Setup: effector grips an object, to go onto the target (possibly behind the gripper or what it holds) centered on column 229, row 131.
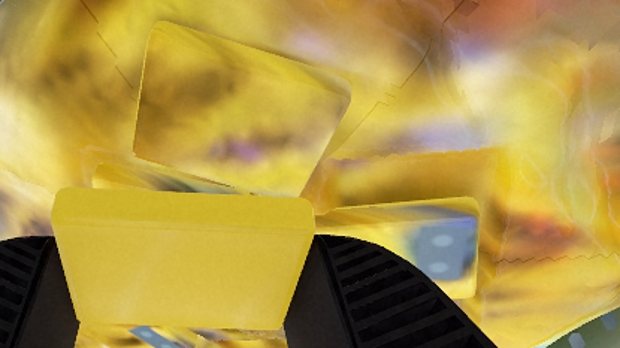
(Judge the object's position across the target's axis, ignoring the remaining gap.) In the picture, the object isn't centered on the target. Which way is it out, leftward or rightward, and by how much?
Leftward, 2 mm
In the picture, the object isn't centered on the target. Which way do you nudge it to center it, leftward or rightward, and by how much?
Rightward, 2 mm
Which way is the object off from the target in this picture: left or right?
left
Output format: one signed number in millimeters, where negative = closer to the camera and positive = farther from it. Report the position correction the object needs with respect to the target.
-3
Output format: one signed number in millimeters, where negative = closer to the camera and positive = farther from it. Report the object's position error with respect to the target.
3
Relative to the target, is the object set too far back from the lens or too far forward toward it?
Too far back from the lens, 3 mm.
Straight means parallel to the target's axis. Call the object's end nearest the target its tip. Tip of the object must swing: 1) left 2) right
2
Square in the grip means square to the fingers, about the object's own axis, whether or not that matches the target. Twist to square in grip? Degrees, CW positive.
-2°
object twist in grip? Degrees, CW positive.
+2°
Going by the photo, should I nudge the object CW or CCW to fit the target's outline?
Nudge it 9° CW.
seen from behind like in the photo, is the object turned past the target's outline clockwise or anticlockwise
anticlockwise
